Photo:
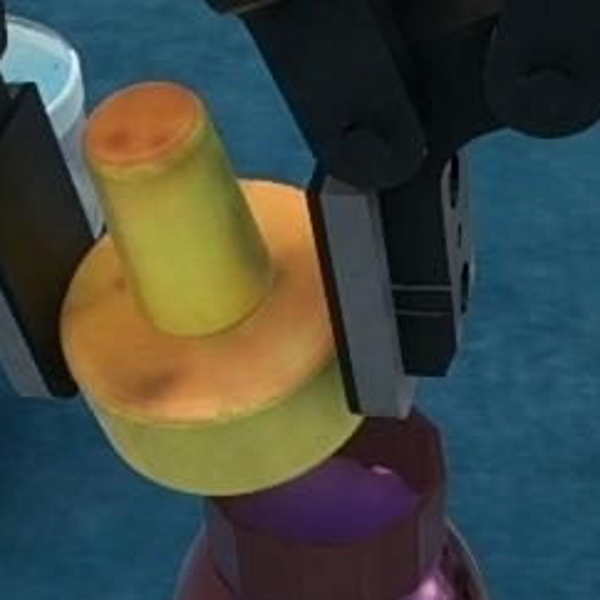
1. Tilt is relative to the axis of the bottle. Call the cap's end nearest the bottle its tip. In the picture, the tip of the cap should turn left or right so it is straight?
left

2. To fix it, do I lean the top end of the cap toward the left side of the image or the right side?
Right side

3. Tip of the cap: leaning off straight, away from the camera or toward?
Away

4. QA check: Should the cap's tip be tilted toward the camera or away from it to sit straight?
The tip should be tilted 11° toward the camera.

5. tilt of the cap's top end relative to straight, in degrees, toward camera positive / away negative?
+11°

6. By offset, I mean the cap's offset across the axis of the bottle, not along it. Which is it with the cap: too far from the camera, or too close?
Too far from the camera, 7.3 mm.

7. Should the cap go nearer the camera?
Yes

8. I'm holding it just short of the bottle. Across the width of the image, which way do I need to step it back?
To the right.

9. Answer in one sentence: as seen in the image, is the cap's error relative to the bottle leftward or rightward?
Its error is leftward.

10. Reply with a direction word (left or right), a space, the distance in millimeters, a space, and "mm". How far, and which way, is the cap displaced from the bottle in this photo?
left 10.5 mm
